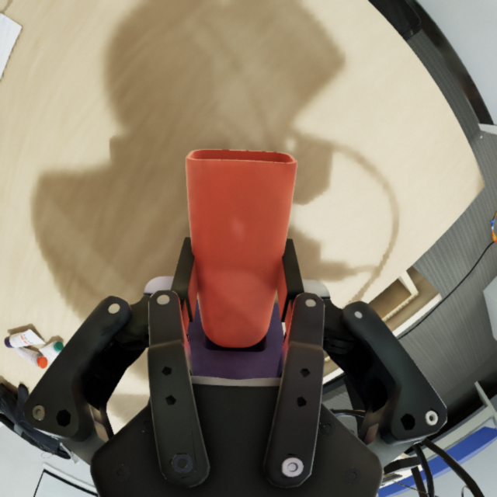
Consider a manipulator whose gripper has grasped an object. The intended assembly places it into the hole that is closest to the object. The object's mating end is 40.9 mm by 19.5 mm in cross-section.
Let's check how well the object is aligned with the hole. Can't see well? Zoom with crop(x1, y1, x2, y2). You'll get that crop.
crop(50, 110, 330, 390)
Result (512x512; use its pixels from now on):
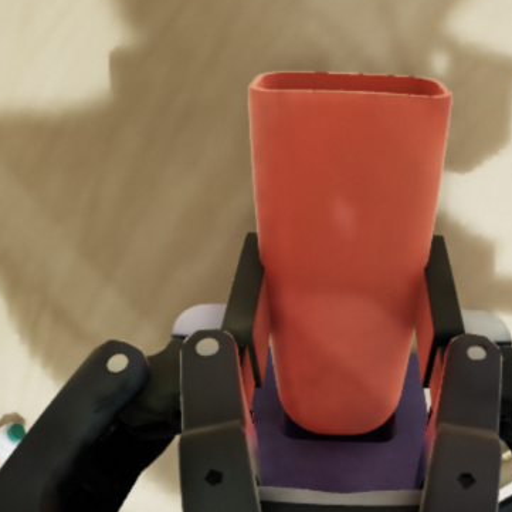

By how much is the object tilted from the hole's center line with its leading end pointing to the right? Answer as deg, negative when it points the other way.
0

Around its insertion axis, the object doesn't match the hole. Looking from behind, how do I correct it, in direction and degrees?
Clockwise by 2°

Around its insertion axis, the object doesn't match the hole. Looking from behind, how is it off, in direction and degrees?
Counter-clockwise by 2°

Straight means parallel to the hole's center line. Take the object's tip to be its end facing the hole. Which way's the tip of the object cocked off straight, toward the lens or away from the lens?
Away

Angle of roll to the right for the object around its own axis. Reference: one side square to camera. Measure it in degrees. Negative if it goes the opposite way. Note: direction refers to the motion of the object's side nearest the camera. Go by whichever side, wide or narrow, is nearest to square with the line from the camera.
2
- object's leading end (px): [339, 418]
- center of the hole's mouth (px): [338, 420]
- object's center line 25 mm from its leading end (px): [340, 372]
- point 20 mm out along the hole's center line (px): [339, 379]
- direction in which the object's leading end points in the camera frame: [-0.05, 0.83, 0.55]
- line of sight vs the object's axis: 36 degrees
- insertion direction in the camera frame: [-0.05, 0.90, 0.43]
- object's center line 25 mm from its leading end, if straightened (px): [341, 364]
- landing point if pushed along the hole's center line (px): [339, 421]
